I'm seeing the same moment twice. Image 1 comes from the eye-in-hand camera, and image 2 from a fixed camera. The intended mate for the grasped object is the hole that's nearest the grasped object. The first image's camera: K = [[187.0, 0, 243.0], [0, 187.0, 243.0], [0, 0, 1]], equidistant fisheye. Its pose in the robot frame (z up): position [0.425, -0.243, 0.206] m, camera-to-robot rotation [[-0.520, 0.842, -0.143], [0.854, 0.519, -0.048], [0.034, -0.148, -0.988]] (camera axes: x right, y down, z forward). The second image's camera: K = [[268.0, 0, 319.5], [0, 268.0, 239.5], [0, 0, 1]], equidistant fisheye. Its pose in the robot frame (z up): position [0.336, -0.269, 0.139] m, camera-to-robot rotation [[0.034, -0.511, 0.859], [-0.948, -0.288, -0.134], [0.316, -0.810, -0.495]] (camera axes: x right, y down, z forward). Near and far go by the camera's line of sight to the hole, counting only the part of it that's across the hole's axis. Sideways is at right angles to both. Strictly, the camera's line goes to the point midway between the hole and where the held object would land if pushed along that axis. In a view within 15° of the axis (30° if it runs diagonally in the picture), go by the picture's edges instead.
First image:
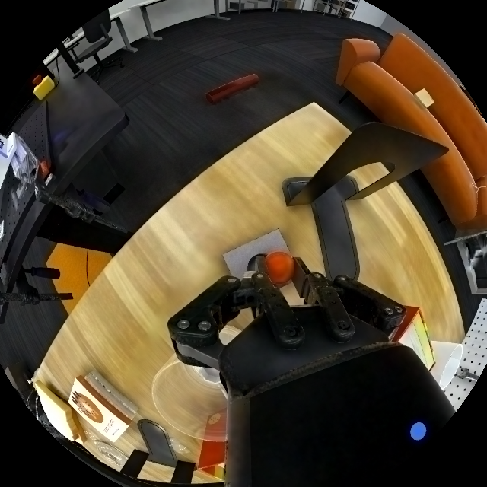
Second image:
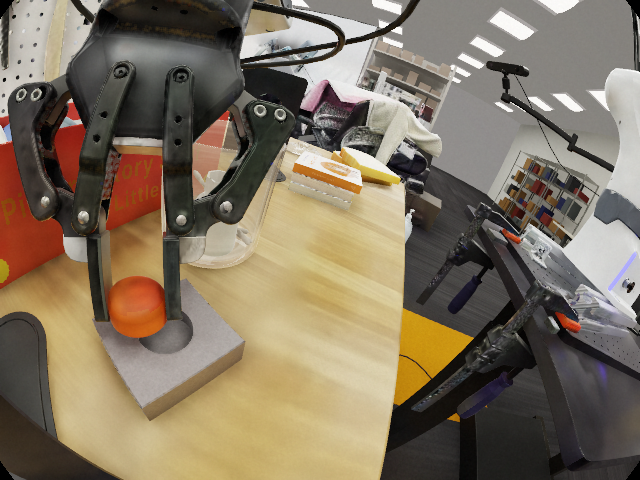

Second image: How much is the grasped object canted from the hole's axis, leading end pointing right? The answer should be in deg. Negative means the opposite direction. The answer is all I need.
+0.2
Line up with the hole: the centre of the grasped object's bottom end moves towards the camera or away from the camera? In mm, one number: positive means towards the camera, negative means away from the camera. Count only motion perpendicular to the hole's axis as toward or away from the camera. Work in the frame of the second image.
-0.1
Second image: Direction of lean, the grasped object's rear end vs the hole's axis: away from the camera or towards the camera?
Away
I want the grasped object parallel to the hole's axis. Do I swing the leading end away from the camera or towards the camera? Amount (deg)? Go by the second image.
6.5° away
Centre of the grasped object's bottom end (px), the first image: (276, 267)
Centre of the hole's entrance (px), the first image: (262, 268)
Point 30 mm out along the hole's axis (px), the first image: (267, 268)
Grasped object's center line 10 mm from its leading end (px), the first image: (279, 268)
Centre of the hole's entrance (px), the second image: (164, 328)
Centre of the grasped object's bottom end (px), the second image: (139, 314)
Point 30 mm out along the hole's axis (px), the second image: (159, 288)
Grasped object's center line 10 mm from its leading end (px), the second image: (136, 299)
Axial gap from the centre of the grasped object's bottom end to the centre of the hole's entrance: 13.8 mm
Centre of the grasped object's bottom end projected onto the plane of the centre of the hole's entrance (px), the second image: (143, 331)
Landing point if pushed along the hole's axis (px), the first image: (274, 267)
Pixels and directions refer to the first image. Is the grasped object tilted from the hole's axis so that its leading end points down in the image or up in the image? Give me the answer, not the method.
Up
